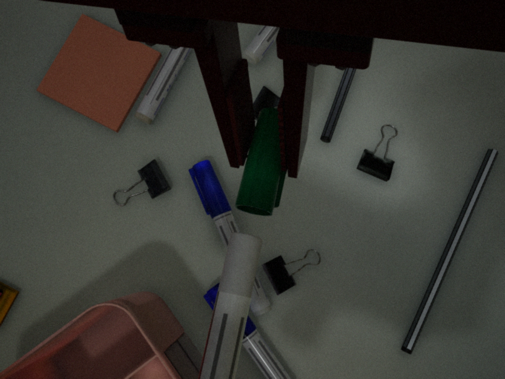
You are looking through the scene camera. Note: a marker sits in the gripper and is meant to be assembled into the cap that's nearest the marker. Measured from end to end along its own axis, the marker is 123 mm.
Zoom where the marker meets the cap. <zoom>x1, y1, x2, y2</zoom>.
<zoom>120, 169, 330, 379</zoom>
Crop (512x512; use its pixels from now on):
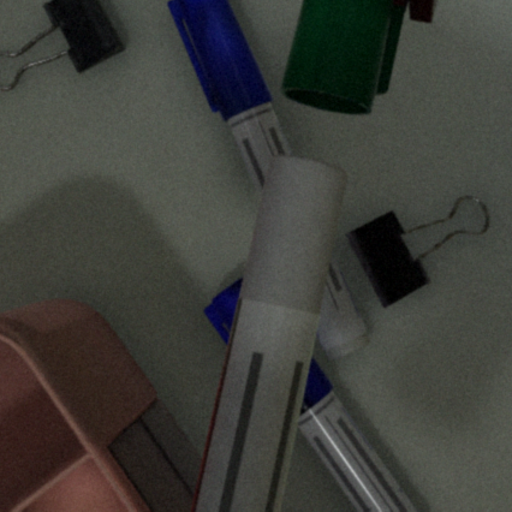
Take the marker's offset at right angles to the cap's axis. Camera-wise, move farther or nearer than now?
Farther
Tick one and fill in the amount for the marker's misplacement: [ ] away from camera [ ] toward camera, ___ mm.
Toward camera, 2.0 mm
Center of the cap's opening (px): [325, 101]
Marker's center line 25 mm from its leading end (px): [277, 313]
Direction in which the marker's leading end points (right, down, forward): [0.21, -0.95, 0.24]
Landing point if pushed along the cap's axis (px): [324, 99]
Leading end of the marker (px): [309, 163]
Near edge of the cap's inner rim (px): [327, 93]
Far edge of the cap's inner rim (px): [324, 109]
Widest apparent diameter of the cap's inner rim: 84 px
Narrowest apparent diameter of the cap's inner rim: 16 px
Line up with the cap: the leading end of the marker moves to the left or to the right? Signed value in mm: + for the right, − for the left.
+0.4
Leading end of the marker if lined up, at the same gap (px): [311, 165]
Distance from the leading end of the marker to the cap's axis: 2.0 mm
